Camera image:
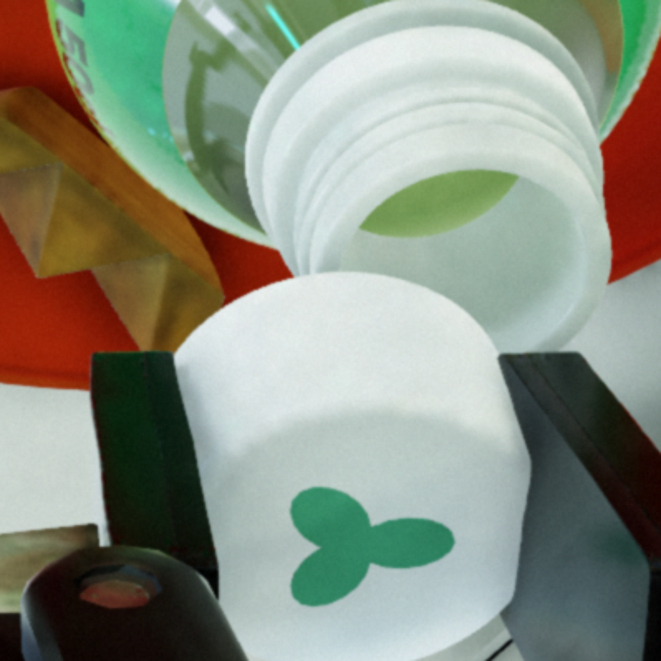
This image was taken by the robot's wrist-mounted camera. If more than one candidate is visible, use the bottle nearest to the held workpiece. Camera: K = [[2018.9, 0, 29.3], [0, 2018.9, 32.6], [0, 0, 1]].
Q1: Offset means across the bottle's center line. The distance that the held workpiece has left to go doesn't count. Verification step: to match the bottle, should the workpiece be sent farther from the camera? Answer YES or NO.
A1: NO

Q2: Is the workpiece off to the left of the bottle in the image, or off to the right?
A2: It's off to the left.

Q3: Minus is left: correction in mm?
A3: 14.1 mm

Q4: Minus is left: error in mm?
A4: -14.1 mm
